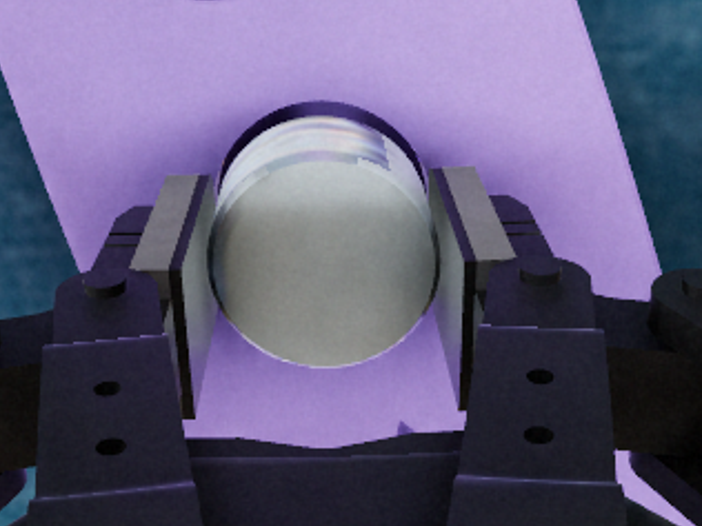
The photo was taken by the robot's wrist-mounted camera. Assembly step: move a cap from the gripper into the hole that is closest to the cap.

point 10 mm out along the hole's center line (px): (323, 227)
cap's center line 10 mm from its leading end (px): (323, 245)
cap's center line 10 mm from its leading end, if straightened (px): (323, 233)
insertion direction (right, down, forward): [0.01, -0.09, 1.00]
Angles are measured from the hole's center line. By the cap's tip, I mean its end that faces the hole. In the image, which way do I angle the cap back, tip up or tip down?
Tip down
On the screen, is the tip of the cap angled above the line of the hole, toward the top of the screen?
Yes
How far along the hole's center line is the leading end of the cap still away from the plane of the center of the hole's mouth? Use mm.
Can't tell exactly when looking along the axis: probably 0 to 16 mm. A look from the side would settle it.
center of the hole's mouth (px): (323, 214)
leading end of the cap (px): (322, 219)
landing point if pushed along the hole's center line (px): (322, 214)
